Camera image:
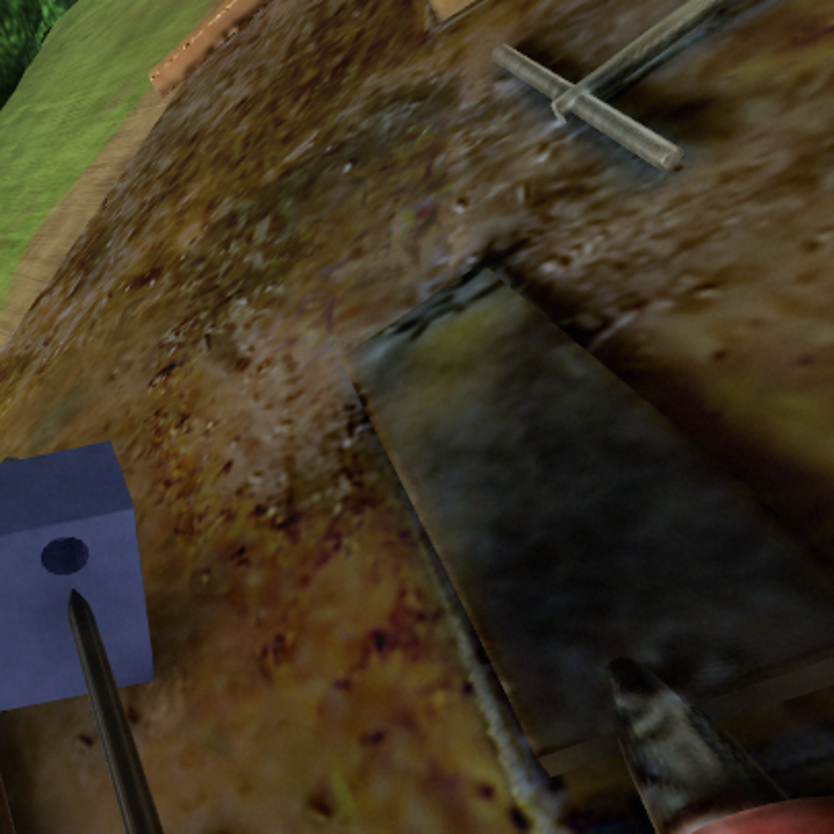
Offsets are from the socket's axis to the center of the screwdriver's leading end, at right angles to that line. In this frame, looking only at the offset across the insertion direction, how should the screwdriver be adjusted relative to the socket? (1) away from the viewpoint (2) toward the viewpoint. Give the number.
2
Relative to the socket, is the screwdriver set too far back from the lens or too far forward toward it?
Too far back from the lens, 3.0 mm.
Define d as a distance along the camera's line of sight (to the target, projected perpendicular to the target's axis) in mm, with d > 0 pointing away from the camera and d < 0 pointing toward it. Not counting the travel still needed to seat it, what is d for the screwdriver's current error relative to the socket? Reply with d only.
3.0
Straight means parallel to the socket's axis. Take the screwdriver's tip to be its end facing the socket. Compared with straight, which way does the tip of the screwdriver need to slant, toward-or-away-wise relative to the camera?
Toward the camera
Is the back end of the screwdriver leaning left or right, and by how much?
Right, 2°
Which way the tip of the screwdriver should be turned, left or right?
It should be turned to the right.
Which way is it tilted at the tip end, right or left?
left
